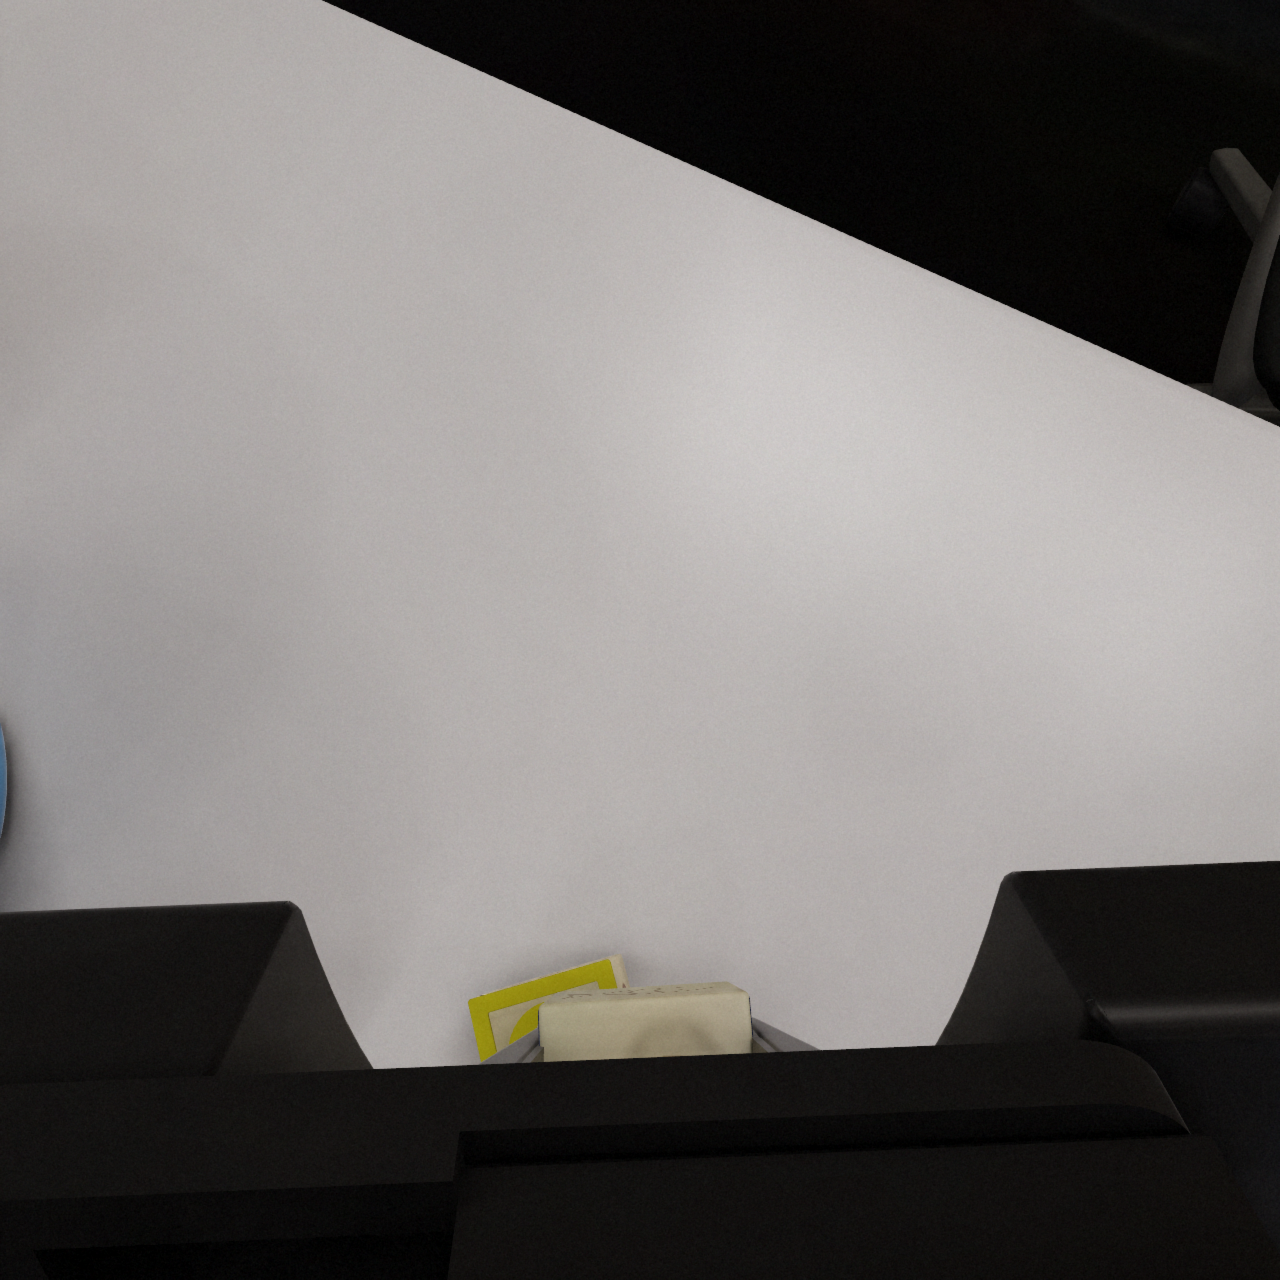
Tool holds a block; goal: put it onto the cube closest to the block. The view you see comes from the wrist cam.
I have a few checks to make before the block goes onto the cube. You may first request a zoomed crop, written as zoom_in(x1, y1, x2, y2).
zoom_in(420, 700, 1000, 1280)
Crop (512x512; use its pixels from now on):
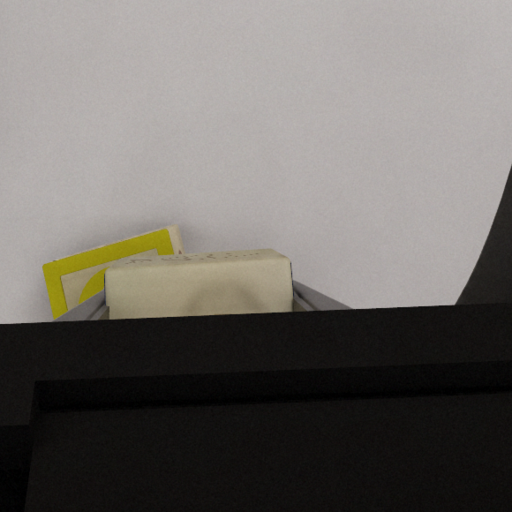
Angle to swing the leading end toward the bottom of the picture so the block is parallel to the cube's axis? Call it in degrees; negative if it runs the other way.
-1
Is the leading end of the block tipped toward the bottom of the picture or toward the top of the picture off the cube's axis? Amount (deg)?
Down, 1 degree
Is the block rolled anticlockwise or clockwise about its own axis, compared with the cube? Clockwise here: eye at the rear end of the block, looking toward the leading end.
Clockwise
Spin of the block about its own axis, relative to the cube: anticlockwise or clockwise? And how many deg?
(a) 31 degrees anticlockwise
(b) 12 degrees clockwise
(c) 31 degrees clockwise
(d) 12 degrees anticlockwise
b
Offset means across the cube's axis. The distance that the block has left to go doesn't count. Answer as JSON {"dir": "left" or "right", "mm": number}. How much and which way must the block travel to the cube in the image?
{"dir": "left", "mm": 19.6}
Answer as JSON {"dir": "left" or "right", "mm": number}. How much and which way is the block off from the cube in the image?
{"dir": "right", "mm": 19.6}
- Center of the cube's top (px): [120, 314]
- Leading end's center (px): [201, 337]
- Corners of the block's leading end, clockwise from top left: [118, 257], [274, 247], [288, 420], [124, 431]
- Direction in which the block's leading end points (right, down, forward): [0.00, 0.28, 0.96]
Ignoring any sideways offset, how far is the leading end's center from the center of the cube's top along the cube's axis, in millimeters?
Can't tell exactly when looking along the axis: roughly 20 to 42 mm. A look from the side would help.
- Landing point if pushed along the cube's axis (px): [210, 312]
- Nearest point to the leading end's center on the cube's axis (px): [93, 339]
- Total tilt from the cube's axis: 4 degrees
